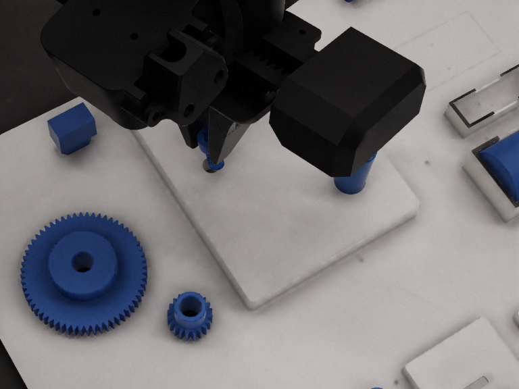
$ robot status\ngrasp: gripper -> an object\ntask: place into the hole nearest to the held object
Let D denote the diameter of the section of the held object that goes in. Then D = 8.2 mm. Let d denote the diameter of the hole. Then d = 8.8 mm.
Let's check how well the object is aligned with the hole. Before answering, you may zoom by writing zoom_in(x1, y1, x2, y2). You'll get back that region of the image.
zoom_in(160, 140, 260, 240)
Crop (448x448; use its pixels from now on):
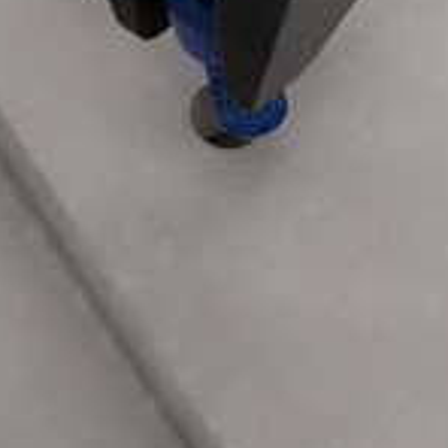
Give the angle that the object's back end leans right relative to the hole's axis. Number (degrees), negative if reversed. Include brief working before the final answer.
Leading end at (253, 109)
10 mm back along its center line: (241, 65)
If it were straight, that would be at (256, 70)
The difference has a component of 15.4 px left
At about 8.78 px/mm, that's 15.4 / 8.78 = 1.8 mm
Its back end leans asin(1.8 / 10) = 10° that way, so its leading end points right
Answer: -10
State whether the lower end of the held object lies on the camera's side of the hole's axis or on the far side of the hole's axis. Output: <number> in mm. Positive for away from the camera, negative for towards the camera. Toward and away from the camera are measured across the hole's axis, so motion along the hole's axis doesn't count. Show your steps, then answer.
Leading end at (253, 109), hole at (228, 113)
Gap along the axis ≈ 1.9 mm
Pushed straight in, it lands at (252, 116)
Its miss has a component of 1.5 px towards the camera
Scale that way ≈ 7.68 px/mm
Offset = 1.5 / 7.68 = 0.2 mm
Answer: -0.2
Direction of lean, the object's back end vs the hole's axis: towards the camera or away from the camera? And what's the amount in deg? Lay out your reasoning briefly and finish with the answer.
Leading end at (253, 109)
10 mm back along its center line: (241, 65)
If it were straight, that would be at (256, 70)
The difference has a component of 3.5 px away from the camera
At about 7.8 px/mm, that's 3.5 / 7.8 = 0.4 mm
Its back end leans asin(0.4 / 10) = 2° that way, so its leading end points towards the camera
Answer: away, 2°
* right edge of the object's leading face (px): (288, 109)
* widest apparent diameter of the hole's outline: 77 px
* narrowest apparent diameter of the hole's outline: 68 px
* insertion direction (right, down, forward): [-0.08, 0.42, 0.90]
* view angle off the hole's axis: 27°
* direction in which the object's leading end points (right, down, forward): [0.10, 0.47, 0.88]
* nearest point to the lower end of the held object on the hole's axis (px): (228, 105)
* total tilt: 10°
